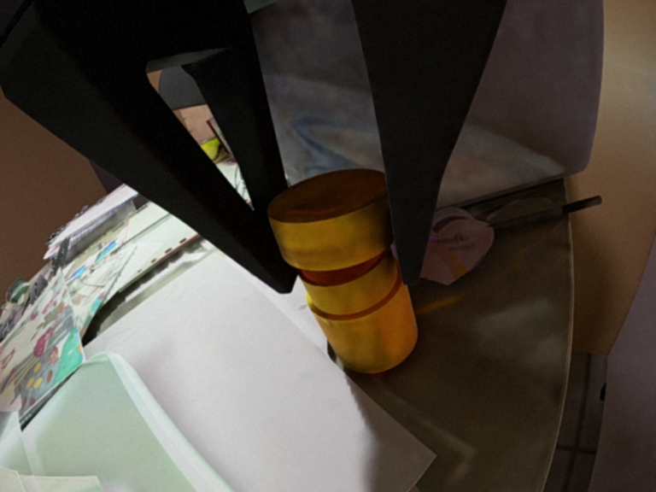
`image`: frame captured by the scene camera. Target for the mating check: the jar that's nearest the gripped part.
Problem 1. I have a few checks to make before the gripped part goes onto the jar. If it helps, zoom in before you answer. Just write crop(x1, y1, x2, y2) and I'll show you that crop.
crop(260, 140, 500, 380)
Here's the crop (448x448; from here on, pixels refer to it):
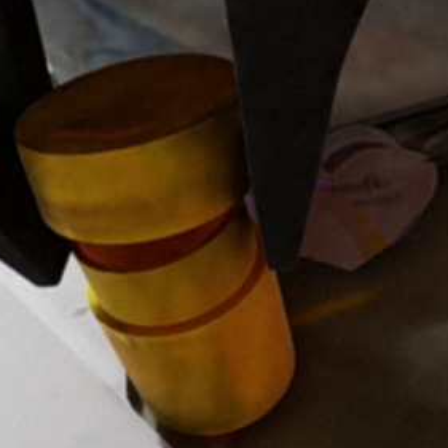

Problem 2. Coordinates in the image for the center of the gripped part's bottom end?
[148, 175]

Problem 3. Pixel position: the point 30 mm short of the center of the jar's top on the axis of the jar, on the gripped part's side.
[68, 2]

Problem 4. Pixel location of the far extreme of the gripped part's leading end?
[130, 133]

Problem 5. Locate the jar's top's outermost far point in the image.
[136, 168]

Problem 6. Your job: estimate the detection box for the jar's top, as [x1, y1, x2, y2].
[68, 157, 241, 272]

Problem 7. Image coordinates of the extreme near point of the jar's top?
[173, 263]

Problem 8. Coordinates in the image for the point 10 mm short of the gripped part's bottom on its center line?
[129, 102]

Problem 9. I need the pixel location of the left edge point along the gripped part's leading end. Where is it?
[40, 207]

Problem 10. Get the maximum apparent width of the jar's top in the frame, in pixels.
182 px

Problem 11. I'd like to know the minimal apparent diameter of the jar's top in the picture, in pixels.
101 px

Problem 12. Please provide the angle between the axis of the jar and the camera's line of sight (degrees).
56.6°

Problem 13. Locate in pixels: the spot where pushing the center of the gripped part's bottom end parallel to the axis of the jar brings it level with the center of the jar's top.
[165, 216]

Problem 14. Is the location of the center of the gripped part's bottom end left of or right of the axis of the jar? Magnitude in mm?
Right, 1.2 mm

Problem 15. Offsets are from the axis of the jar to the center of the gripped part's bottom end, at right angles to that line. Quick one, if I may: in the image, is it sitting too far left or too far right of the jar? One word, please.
right

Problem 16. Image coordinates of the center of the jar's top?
[152, 209]

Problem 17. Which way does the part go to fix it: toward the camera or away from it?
Away from the camera, 2.5 mm.

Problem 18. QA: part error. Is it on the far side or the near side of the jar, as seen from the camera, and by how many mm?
Near side, 2.5 mm

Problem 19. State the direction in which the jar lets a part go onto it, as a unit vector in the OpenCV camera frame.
[0.34, 0.78, 0.52]

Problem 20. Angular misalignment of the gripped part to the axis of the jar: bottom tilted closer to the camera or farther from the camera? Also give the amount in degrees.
Closer, 2.1°

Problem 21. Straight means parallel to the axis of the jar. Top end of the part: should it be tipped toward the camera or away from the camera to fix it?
toward

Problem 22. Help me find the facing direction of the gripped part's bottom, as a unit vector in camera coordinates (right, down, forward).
[0.24, 0.84, 0.49]

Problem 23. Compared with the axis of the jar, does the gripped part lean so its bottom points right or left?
Left

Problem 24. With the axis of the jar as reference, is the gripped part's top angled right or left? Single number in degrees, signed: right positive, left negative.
6.2
